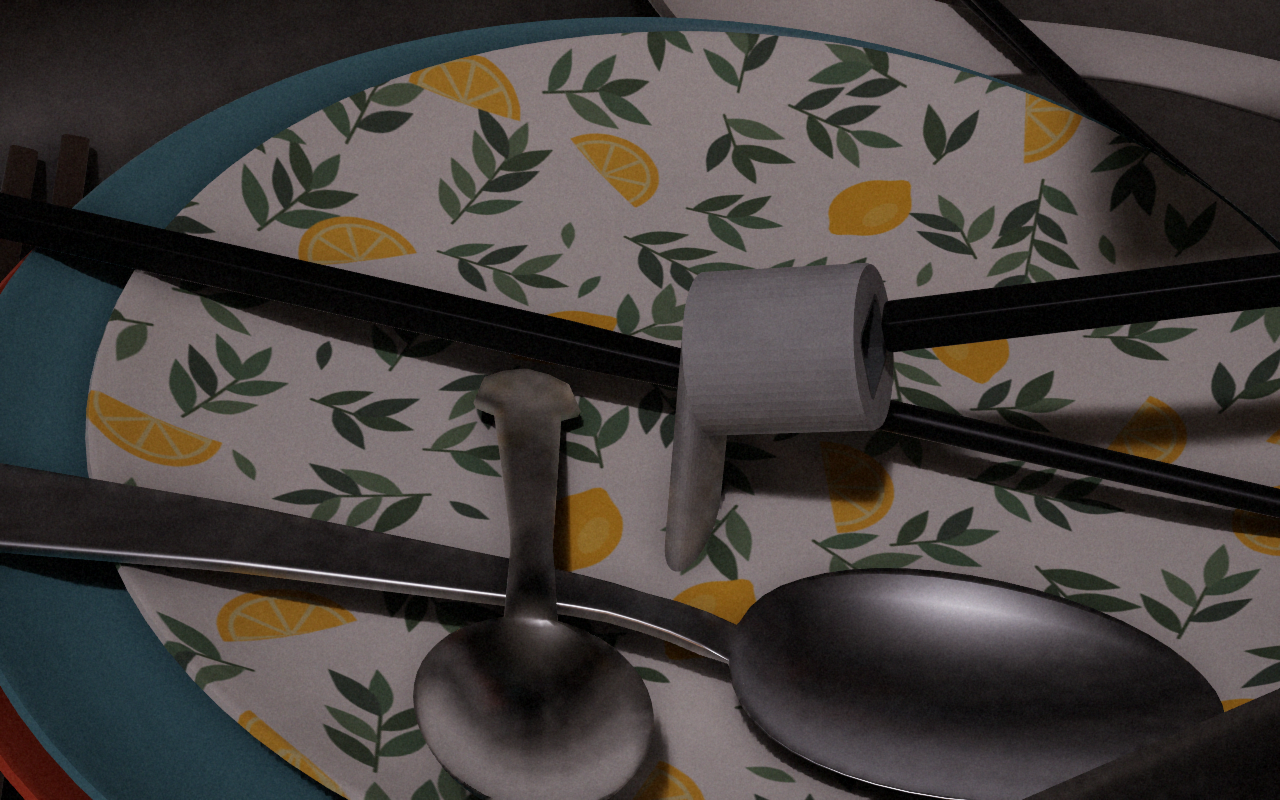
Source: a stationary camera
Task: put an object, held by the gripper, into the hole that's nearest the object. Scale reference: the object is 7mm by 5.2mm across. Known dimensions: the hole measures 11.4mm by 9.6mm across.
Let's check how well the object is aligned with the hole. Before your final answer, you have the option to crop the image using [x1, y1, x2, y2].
[770, 190, 1050, 470]
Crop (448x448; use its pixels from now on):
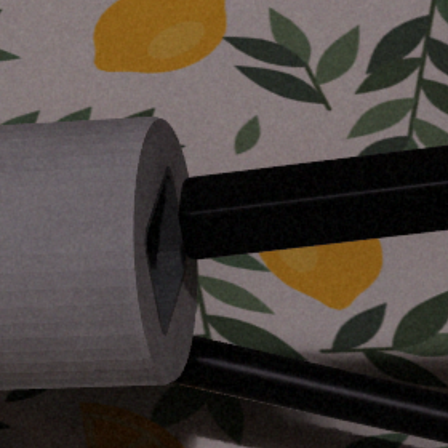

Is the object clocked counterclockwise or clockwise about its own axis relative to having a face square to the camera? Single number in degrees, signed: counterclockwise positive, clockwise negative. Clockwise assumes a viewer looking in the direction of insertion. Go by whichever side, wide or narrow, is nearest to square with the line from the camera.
27.1

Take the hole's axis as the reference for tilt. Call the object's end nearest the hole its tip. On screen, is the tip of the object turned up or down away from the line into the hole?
down

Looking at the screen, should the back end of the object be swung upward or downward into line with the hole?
downward

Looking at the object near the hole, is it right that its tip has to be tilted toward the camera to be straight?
No

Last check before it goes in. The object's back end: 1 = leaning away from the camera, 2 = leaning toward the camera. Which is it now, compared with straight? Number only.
1

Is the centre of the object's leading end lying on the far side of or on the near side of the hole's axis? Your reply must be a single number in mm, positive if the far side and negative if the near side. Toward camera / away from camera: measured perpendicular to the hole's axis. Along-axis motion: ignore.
1.0

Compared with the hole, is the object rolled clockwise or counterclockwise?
Clockwise

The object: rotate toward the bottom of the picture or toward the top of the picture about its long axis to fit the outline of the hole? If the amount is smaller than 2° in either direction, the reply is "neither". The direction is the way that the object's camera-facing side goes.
Down

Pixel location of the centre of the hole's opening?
(166, 250)

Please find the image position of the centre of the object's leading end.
(183, 219)

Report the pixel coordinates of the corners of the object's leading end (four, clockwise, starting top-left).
(180, 174), (190, 226), (185, 265), (175, 211)

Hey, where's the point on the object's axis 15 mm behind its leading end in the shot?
(356, 198)

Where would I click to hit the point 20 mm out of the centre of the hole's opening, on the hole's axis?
(397, 240)

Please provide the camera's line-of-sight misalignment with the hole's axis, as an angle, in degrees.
76.1°

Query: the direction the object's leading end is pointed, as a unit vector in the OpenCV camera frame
[-0.97, 0.11, 0.23]

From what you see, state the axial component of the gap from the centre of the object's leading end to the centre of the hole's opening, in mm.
1.3 mm

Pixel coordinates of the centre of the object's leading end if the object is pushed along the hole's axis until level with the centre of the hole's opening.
(167, 220)
